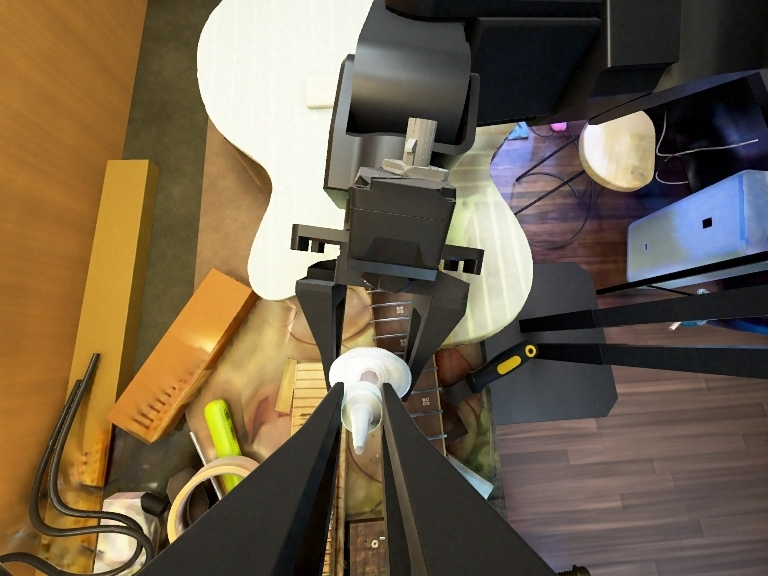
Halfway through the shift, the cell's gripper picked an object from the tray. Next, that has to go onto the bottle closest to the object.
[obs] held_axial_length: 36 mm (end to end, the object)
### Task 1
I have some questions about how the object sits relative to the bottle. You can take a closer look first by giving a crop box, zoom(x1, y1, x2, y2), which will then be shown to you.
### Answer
zoom(300, 340, 420, 460)
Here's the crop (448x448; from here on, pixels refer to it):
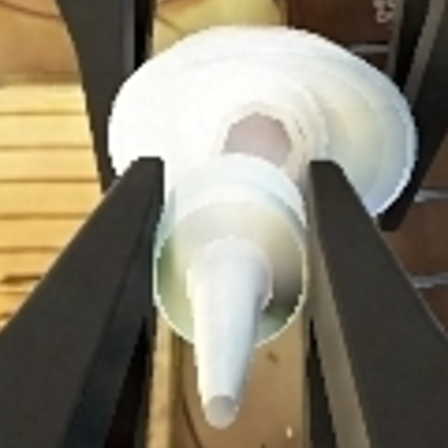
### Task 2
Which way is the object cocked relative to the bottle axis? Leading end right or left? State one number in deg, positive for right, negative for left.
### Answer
0
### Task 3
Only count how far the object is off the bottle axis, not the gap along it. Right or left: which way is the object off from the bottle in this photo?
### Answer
It's off to the left.
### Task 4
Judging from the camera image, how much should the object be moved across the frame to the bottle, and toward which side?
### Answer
2.5 mm toward the right
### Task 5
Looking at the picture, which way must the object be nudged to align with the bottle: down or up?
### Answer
Up
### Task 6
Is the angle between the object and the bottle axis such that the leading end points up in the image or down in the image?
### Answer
up
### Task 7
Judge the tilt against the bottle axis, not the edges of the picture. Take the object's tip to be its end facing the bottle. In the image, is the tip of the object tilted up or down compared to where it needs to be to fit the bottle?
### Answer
up
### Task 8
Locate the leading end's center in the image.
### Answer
[233, 230]
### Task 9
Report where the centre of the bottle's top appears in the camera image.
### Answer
[258, 149]
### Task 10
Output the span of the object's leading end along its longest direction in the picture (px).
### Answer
154 px
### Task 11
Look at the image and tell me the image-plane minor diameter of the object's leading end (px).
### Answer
148 px
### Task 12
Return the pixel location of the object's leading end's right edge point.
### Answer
[308, 229]
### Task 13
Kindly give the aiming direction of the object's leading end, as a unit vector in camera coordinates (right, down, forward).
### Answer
[-0.05, 0.06, 1.00]
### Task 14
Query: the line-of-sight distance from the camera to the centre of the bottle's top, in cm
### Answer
13.4 cm
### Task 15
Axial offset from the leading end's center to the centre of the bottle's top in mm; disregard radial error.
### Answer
Hard to tell from nearly end-on: about 16 to 30 mm. A side view would help.
